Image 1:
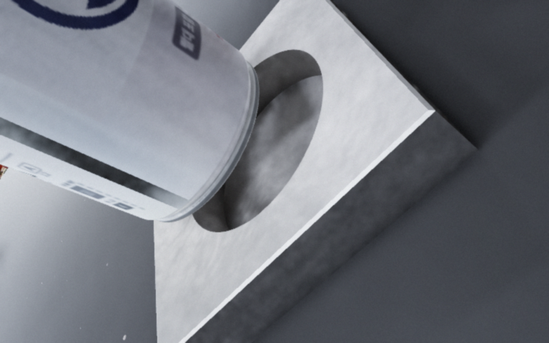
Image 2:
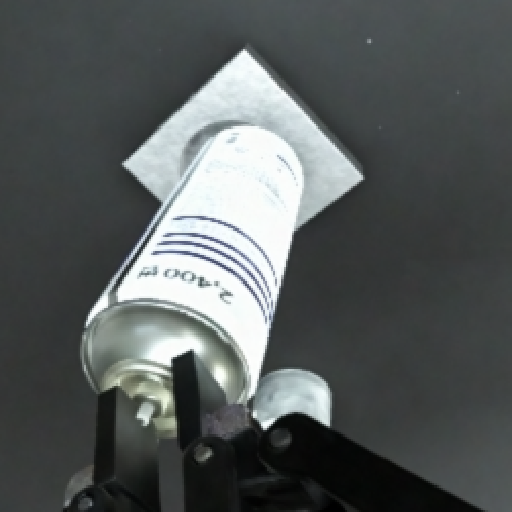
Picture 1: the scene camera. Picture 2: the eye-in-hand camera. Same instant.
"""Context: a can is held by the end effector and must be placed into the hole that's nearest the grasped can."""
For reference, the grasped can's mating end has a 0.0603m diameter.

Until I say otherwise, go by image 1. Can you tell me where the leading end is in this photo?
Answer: (197, 137)
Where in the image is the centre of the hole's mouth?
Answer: (247, 137)
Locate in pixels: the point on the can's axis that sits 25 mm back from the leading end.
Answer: (128, 99)
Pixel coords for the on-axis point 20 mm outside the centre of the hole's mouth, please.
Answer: (196, 106)
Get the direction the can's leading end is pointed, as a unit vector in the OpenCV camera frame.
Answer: [0.69, 0.39, 0.60]
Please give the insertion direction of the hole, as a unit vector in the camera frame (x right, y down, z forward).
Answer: [0.73, 0.41, 0.55]
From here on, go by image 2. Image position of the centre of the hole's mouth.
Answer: (233, 173)
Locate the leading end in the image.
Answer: (249, 174)
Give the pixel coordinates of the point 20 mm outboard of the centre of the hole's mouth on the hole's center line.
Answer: (228, 187)
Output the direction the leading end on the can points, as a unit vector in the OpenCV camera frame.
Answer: [0.22, -0.43, 0.87]
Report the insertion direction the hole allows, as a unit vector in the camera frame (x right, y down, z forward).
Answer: [0.17, -0.46, 0.87]
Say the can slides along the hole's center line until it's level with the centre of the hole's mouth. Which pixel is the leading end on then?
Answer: (251, 166)
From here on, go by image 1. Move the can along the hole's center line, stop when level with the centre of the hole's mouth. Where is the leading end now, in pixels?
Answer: (225, 152)
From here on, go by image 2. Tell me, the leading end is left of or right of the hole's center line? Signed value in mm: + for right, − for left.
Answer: 9
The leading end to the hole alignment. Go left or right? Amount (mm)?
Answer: 9 mm left
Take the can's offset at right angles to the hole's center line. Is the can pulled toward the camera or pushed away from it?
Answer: pulled
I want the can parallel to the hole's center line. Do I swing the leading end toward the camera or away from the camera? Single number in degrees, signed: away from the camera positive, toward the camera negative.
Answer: -0.3
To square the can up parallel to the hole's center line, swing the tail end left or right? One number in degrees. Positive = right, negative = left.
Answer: 3.6
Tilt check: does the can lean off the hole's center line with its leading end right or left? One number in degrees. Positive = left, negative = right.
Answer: -3.6
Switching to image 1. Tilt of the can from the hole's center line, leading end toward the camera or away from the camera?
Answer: away
